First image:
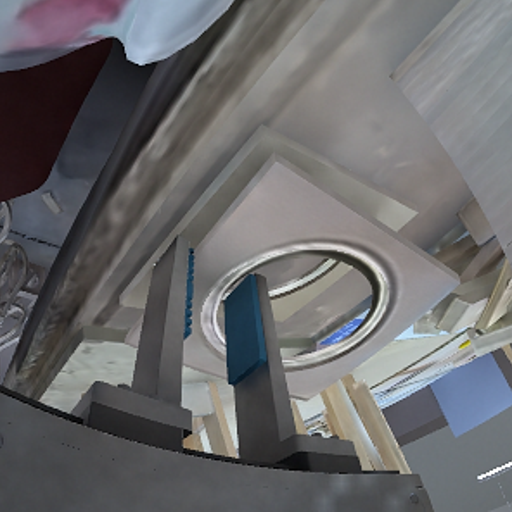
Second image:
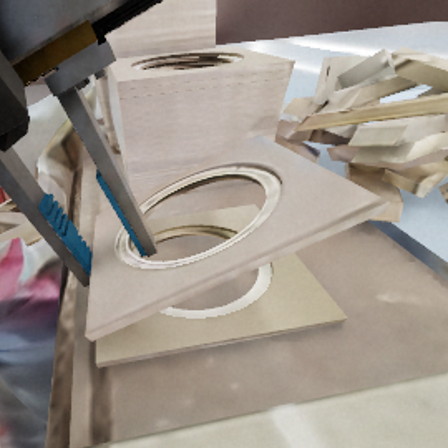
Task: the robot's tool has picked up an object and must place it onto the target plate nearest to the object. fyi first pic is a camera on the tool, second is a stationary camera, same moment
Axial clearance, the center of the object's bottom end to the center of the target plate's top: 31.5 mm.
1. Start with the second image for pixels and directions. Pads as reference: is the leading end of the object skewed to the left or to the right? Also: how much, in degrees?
Can't tell exactly from this view: probably between 27° left and 16° right. A closer look or another angle would help.
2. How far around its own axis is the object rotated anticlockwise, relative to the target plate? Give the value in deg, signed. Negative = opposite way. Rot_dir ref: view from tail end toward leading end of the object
0
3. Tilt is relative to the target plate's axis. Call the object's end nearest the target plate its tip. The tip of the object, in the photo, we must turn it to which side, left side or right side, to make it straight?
left
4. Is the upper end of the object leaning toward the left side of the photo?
Yes
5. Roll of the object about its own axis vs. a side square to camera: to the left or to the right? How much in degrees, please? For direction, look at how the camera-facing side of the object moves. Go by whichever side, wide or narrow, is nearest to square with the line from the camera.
3° right
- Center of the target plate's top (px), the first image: [277, 260]
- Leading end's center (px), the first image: [296, 312]
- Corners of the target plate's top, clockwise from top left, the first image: [265, 133], [419, 212], [282, 321], [118, 305]
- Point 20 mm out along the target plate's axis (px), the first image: [290, 292]
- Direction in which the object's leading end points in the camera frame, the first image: [-0.10, -0.50, 0.86]
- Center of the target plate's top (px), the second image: [195, 263]
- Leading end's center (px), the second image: [194, 218]
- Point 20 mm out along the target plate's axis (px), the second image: [195, 235]
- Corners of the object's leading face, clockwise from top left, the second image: [98, 221], [258, 141], [387, 211], [91, 342]
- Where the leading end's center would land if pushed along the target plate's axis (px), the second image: [194, 264]
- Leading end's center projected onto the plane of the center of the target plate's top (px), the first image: [275, 261]
